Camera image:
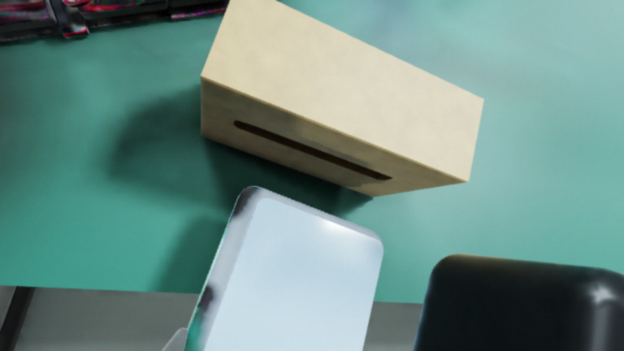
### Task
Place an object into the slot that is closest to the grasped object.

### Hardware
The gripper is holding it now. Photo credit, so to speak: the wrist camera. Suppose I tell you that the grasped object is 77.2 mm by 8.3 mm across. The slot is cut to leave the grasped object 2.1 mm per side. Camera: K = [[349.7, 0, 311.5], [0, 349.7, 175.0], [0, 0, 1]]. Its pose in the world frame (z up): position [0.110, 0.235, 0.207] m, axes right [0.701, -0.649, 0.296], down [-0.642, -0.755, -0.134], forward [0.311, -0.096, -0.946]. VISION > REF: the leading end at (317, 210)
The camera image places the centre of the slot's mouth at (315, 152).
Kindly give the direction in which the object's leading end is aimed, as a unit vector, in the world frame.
[0.88, 0.46, -0.13]

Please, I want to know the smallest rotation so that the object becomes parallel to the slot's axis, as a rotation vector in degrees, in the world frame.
[4, -6, 3]

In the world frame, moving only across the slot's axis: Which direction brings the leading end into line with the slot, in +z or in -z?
+z

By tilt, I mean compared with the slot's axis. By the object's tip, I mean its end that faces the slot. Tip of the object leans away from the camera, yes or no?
Yes

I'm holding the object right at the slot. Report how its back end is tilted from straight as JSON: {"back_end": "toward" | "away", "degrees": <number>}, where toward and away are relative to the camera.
{"back_end": "toward", "degrees": 8}

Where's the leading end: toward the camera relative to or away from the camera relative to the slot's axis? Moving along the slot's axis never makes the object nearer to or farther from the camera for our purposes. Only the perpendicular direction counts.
Away

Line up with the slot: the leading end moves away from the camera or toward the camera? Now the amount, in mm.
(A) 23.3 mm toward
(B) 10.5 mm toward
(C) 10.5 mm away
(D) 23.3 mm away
B

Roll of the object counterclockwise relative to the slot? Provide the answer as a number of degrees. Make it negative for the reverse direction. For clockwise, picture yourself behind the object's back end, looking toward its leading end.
0

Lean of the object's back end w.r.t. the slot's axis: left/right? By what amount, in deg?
1° left
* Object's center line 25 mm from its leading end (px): (302, 259)
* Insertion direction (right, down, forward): [0.27, -0.94, 0.22]
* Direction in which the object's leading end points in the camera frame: [0.28, -0.89, 0.35]

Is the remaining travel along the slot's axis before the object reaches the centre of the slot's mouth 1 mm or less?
No
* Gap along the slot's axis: 25.3 mm
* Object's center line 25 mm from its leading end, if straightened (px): (303, 260)
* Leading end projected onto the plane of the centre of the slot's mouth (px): (330, 163)
